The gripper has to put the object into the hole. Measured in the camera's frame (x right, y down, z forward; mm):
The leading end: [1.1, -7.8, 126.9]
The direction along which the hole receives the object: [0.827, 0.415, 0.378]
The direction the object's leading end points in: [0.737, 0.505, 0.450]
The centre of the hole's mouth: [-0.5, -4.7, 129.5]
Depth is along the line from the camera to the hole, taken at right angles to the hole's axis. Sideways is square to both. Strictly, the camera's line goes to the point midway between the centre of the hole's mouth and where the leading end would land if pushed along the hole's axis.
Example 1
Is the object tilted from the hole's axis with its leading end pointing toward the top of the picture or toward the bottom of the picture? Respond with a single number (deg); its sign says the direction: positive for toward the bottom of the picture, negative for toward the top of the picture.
7

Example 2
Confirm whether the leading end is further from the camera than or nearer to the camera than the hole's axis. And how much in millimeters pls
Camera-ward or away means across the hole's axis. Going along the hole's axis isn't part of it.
Nearer, 2.3 mm

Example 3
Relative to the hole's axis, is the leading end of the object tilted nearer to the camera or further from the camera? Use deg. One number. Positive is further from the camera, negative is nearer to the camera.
4

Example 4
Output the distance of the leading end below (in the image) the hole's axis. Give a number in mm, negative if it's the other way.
-3.6
